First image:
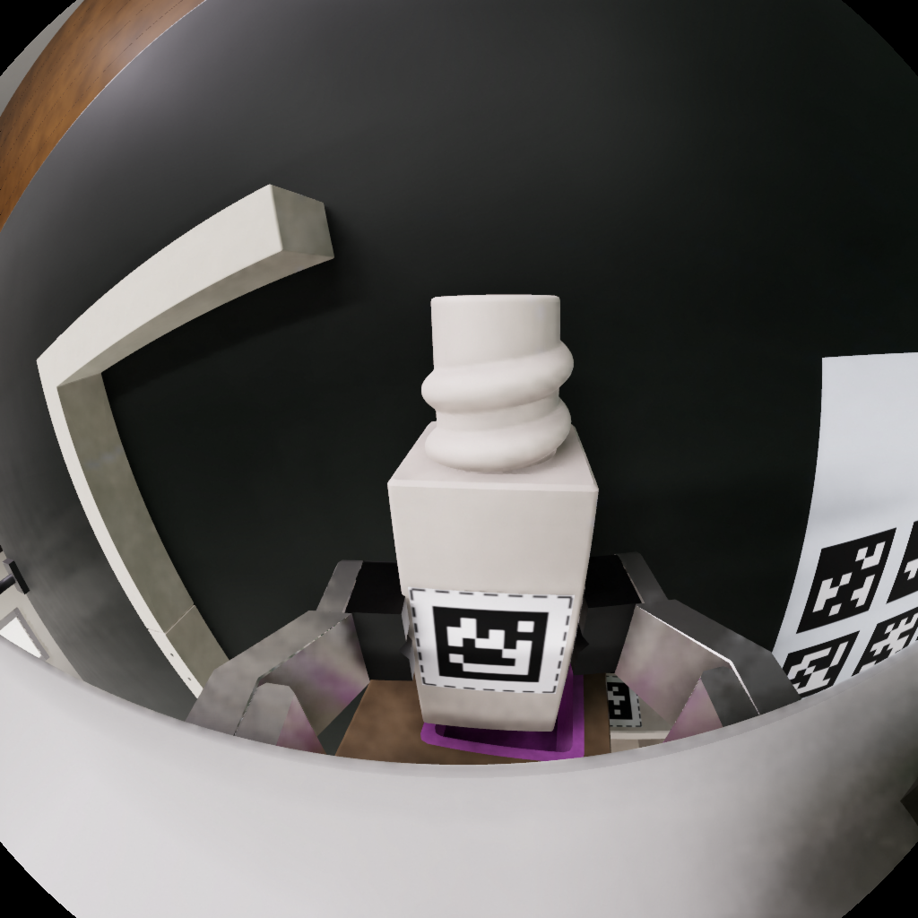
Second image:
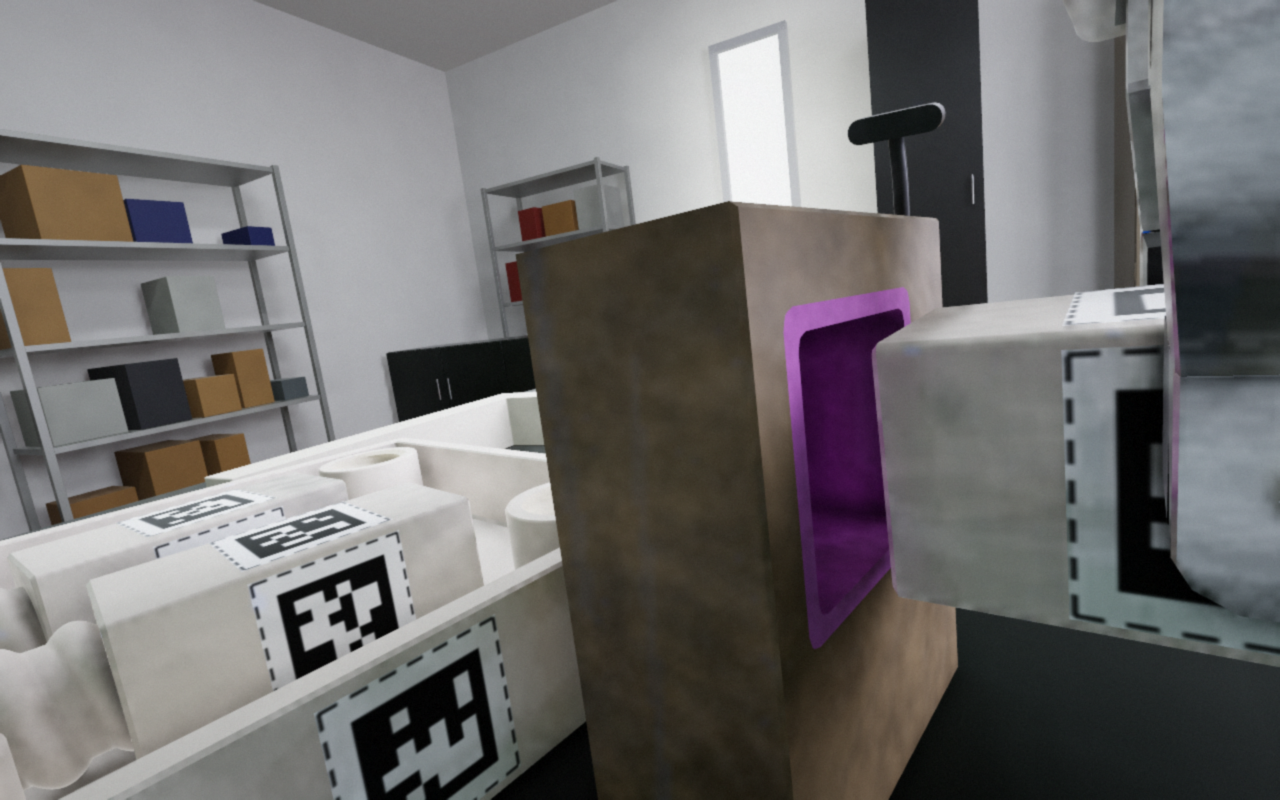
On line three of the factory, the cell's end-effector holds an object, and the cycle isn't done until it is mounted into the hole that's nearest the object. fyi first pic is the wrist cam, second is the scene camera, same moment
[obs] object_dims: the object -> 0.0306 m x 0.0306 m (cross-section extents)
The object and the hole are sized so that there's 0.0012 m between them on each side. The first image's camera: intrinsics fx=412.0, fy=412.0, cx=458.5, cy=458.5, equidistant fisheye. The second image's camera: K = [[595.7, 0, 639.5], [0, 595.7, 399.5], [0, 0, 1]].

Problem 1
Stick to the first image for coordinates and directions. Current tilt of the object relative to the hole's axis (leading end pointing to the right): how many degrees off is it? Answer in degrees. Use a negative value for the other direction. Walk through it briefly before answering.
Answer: Leading end at (493, 681)
50 mm back along its center line: (496, 511)
If it were straight, that would be at (515, 511)
The difference has a component of 18.7 px to the left
At about 5.48 px/mm, that's 18.7 / 5.48 = 3.4 mm
Its rear end leans asin(3.4 / 50) = 4° that way, so its leading end points to the right
Answer: 4
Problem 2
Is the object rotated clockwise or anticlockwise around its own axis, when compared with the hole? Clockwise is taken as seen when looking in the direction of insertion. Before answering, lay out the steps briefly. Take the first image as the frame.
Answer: Across its leading end, its midline runs from (434, 676) to (552, 683)
Matched to the hole, that would run from (435, 674) to (552, 686)
So it's rolled about 3° anticlockwise
Answer: Anticlockwise
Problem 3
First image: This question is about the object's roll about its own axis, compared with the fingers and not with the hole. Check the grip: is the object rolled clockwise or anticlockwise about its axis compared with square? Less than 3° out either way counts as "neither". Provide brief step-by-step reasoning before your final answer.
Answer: Across its leading end, its midline runs from (434, 676) to (552, 683)
Square in the fingers, that would run from (433, 681) to (552, 678)
So it's rolled about 7° clockwise
Answer: Clockwise
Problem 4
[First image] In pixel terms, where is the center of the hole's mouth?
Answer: (510, 693)
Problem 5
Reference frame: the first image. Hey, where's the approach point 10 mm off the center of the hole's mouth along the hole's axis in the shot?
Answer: (515, 670)
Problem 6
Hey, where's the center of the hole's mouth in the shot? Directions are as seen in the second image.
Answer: (866, 445)
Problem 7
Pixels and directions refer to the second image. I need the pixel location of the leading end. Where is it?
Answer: (914, 437)
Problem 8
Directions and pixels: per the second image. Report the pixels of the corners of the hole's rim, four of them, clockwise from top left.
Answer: (797, 333), (903, 307), (914, 522), (820, 622)
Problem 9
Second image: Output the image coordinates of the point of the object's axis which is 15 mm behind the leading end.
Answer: (1053, 440)
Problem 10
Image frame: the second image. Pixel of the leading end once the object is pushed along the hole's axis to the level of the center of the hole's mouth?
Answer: (880, 435)
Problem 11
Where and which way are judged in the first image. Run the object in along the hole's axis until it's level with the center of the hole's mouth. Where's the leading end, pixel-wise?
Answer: (491, 690)
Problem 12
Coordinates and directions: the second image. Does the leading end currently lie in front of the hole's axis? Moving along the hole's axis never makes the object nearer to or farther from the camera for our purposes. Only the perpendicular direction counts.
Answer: No
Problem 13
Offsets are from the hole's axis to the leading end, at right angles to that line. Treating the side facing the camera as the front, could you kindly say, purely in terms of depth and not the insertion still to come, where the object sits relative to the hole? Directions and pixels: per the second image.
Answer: Behind it
